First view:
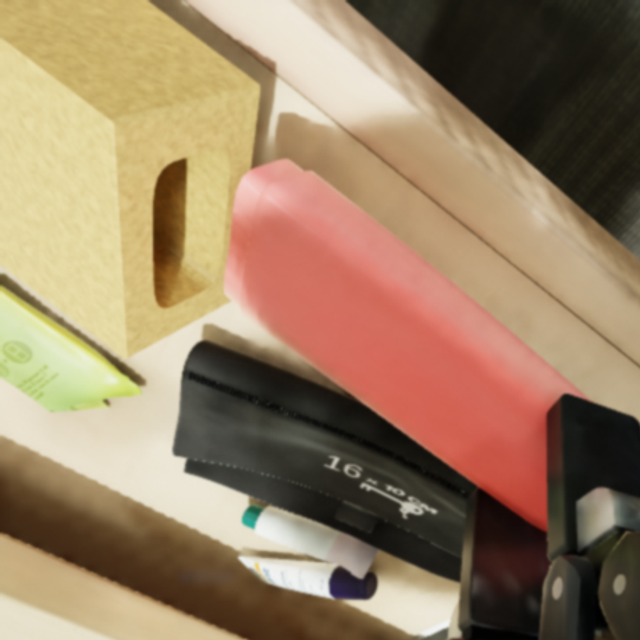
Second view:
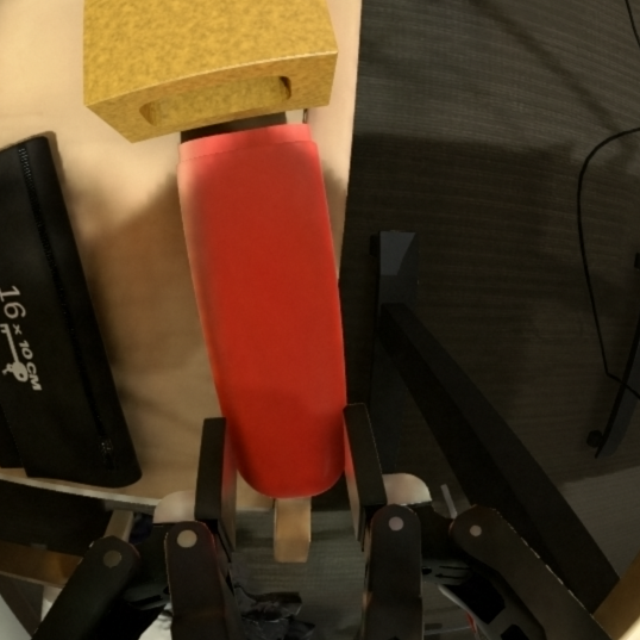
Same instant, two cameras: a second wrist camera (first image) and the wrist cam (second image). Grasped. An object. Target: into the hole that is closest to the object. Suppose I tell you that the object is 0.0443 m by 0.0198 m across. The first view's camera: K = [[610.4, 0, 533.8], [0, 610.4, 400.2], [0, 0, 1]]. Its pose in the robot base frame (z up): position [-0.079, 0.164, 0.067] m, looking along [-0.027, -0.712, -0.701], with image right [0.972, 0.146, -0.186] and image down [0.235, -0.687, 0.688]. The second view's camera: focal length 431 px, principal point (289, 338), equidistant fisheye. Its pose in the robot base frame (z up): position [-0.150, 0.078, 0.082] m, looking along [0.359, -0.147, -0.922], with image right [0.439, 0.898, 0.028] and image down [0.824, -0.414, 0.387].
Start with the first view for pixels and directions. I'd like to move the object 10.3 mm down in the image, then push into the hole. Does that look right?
Yes. It's already straight, so go ahead.

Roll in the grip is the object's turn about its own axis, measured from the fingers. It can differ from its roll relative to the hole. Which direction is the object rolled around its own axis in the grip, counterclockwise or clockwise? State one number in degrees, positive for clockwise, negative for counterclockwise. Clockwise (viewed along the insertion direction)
-1.1
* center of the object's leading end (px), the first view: (255, 231)
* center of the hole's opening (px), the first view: (191, 234)
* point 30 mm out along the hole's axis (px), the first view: (285, 305)
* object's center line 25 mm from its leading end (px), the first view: (333, 291)
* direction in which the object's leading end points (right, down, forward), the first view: [-0.79, -0.61, 0.01]
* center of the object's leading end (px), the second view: (244, 140)
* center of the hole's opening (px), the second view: (216, 101)
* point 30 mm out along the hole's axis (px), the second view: (228, 191)
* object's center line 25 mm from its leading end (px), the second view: (255, 214)
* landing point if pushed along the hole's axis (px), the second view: (239, 107)
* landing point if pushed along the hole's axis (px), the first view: (219, 204)

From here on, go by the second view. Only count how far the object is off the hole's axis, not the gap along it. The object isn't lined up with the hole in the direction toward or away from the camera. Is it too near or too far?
Too far

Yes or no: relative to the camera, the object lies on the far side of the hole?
Yes
